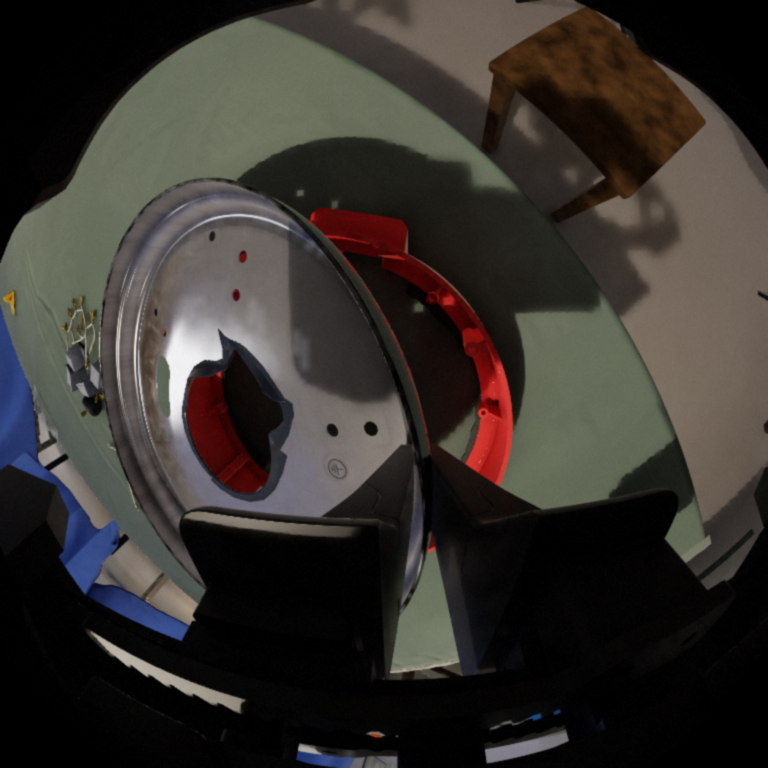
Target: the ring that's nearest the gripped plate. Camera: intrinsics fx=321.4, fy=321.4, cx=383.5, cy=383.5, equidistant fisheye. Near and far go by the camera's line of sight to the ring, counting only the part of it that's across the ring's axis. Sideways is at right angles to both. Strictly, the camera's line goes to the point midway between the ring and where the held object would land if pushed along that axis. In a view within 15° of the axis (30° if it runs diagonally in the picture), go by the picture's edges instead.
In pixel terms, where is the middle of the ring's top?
(308, 443)
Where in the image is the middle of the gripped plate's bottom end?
(244, 442)
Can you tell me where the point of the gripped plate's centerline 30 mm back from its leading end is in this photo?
(199, 464)
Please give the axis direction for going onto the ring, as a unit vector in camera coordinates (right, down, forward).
[0.21, -0.33, 0.92]
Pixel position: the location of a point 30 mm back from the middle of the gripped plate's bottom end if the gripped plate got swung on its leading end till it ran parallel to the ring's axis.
(209, 473)
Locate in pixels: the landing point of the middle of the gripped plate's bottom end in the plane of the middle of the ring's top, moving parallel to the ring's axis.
(276, 416)
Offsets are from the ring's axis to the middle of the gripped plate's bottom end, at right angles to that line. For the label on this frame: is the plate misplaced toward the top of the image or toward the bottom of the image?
Top
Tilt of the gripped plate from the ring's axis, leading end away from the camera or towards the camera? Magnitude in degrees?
towards, 5°
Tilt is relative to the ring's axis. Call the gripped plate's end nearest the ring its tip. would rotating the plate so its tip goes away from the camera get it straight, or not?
yes
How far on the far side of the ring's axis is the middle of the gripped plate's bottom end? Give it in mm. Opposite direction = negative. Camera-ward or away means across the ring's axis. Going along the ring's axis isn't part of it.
+4
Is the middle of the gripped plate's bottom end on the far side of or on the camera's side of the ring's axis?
far side
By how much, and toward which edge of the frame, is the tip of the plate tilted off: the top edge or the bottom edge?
12° toward the bottom edge
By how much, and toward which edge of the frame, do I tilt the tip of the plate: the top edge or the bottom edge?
12° toward the top edge
